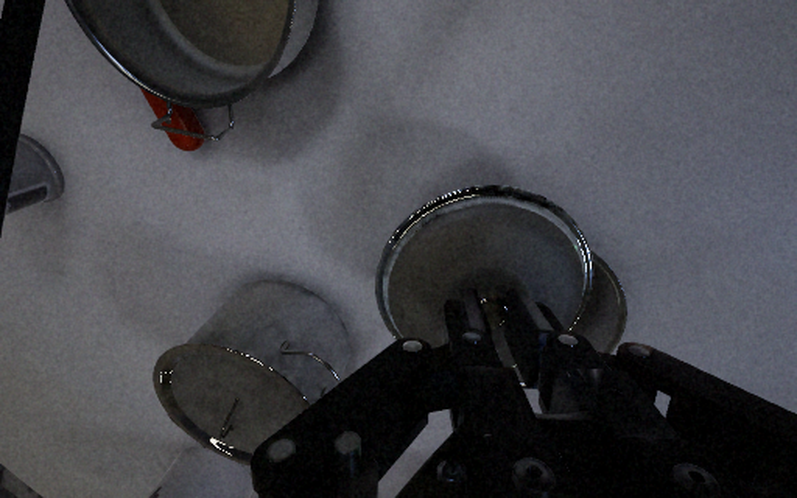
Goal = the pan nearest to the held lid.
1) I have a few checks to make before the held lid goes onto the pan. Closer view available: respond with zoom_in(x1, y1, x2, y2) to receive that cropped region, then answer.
zoom_in(230, 0, 720, 490)
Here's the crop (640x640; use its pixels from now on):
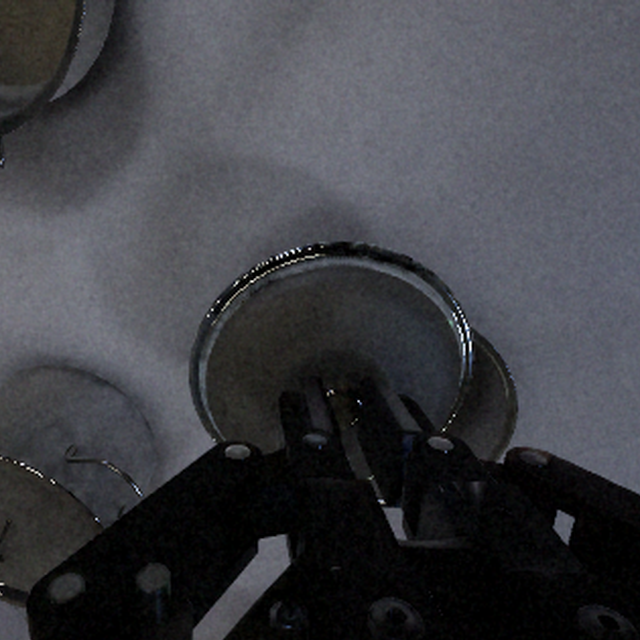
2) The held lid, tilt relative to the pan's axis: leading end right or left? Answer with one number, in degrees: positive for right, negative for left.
-12
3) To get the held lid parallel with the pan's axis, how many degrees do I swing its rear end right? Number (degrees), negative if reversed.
-12
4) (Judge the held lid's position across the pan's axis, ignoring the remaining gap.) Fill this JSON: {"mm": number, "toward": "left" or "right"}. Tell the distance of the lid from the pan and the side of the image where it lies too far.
{"mm": 15.3, "toward": "left"}
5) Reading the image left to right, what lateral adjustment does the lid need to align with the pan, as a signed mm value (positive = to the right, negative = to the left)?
+15.3 mm
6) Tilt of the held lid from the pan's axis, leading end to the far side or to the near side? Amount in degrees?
Far side, 5°
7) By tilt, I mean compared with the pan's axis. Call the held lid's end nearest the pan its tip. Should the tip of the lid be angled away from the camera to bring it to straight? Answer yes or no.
no
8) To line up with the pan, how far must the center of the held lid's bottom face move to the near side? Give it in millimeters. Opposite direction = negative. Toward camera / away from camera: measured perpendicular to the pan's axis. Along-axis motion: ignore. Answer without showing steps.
-25.8
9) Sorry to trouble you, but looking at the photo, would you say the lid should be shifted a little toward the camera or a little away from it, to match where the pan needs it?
away
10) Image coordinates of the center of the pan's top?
[371, 415]
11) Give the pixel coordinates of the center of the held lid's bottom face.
[328, 377]
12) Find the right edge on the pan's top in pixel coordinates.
[517, 424]
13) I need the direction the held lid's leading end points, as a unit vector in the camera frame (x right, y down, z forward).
[0.02, -0.43, 0.90]
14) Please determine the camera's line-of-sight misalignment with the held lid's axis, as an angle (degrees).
32°
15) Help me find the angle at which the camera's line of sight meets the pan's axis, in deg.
39°
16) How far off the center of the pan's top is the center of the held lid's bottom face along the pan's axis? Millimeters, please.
13.2 mm
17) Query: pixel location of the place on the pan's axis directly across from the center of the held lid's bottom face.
[372, 438]
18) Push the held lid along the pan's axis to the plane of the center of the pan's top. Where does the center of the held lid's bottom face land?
[330, 355]
